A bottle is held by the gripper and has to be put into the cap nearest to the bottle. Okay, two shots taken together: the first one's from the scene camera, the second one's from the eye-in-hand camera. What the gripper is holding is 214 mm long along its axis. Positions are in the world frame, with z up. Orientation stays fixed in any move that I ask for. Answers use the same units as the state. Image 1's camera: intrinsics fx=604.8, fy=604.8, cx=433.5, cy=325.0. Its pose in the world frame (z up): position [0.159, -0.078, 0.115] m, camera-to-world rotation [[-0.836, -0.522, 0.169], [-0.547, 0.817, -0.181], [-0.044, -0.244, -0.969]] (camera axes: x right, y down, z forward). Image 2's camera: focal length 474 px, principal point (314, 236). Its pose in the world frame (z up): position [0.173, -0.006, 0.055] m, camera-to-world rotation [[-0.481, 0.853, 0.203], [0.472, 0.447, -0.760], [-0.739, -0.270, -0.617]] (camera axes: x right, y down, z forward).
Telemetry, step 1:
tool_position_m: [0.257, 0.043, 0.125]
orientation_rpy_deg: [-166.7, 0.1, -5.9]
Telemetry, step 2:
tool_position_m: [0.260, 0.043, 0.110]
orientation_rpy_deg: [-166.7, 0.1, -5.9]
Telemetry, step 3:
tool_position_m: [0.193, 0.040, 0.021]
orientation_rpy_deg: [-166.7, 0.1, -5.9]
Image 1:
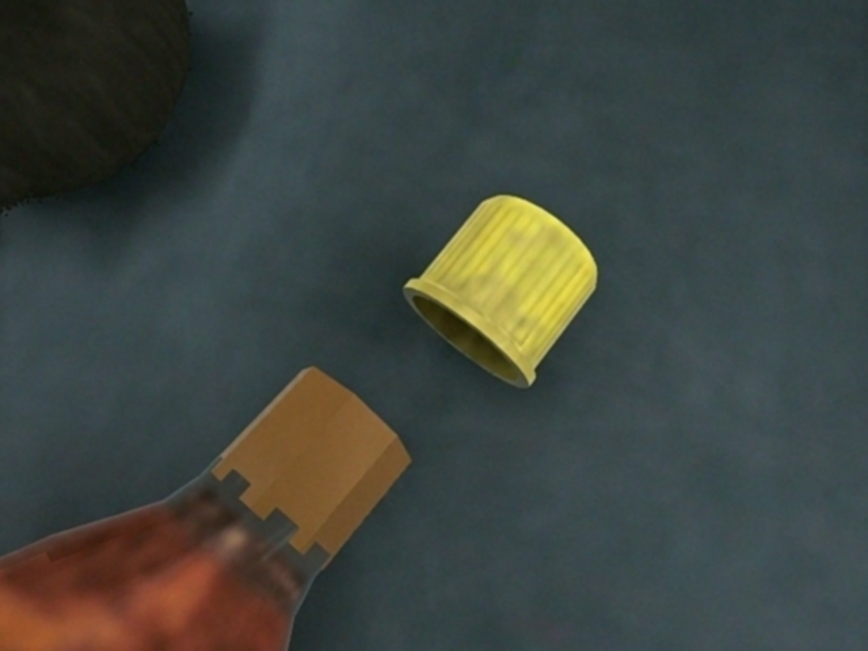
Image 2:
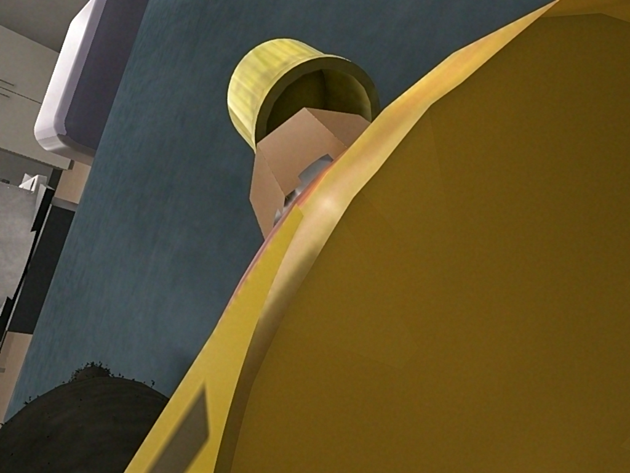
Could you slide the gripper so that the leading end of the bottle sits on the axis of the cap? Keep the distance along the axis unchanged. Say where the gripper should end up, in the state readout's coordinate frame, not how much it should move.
[0.188, 0.040, 0.009]

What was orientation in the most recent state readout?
[-166.7, 0.1, -5.9]

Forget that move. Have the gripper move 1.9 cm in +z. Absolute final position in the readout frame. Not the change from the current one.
[0.193, 0.040, 0.040]
